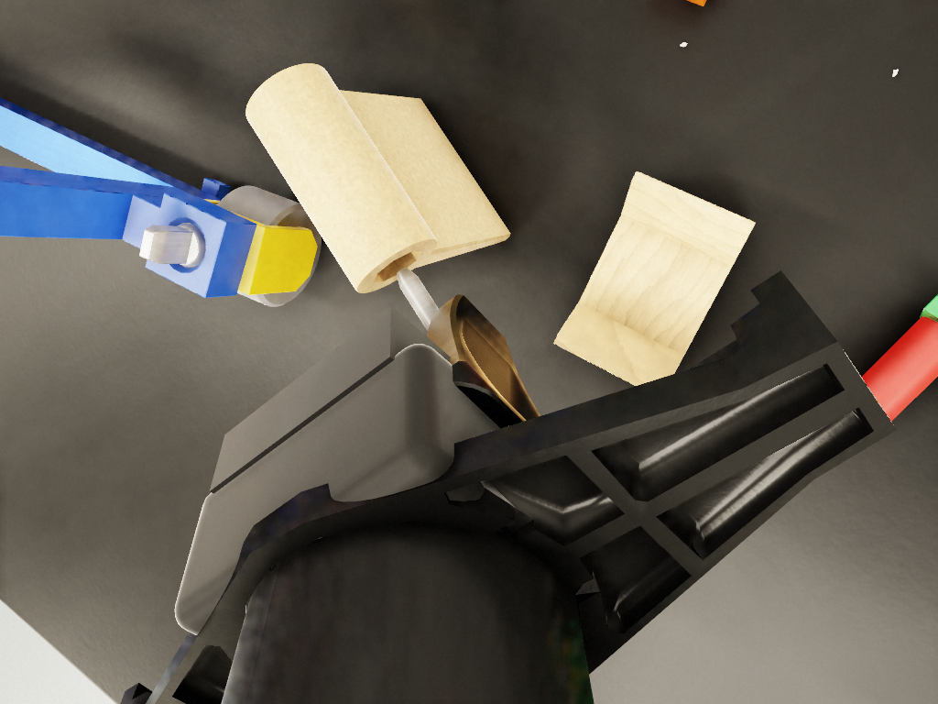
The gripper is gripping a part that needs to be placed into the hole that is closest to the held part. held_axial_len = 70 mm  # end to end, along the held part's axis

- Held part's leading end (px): [401, 270]
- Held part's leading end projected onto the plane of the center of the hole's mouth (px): [397, 264]
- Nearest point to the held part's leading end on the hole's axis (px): [401, 273]

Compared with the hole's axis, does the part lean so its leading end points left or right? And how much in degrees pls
0 deg

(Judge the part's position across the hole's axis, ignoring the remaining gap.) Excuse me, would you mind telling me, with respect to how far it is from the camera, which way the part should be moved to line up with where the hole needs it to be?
Farther from the camera

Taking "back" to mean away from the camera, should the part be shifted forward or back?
back
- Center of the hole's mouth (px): [397, 266]
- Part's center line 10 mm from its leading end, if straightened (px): [420, 300]
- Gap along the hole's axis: 2.3 mm
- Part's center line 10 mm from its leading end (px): [420, 300]
